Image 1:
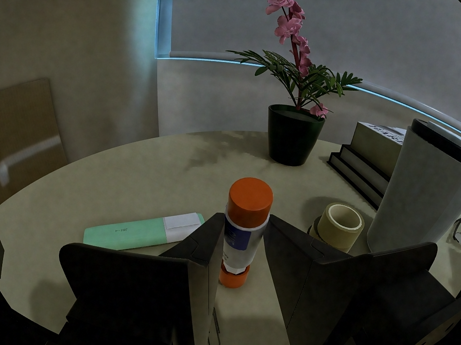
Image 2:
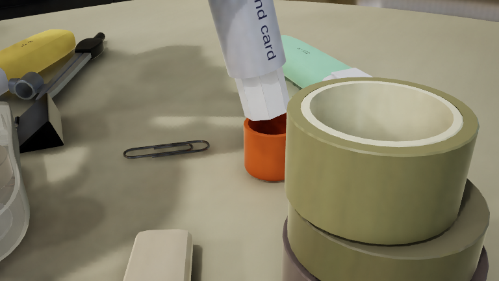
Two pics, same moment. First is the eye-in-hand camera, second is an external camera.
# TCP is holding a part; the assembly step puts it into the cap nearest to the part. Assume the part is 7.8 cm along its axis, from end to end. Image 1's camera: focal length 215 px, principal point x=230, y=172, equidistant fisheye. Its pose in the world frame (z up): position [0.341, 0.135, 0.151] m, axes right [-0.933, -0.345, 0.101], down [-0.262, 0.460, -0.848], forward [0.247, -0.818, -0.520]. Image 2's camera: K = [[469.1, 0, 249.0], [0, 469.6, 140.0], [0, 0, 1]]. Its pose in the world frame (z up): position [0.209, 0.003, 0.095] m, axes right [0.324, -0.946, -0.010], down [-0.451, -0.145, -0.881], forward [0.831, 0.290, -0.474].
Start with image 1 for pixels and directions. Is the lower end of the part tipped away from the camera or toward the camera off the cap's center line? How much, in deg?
away, 13 degrees

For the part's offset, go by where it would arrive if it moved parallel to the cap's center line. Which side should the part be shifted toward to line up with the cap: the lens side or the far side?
the far side

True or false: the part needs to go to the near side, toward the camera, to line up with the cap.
False
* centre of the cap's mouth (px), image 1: x=235, y=264
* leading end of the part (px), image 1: x=235, y=263
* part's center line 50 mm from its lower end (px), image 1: x=243, y=227
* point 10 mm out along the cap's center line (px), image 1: x=236, y=256
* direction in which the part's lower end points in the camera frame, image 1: [-0.06, 0.71, 0.70]
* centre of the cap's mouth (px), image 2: x=272, y=123
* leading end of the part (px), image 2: x=267, y=110
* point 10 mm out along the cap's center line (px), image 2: x=273, y=97
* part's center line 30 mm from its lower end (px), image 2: x=247, y=29
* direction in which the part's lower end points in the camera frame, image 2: [0.24, 0.87, 0.44]
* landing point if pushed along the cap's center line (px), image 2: x=267, y=122
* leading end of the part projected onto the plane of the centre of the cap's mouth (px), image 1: x=234, y=266
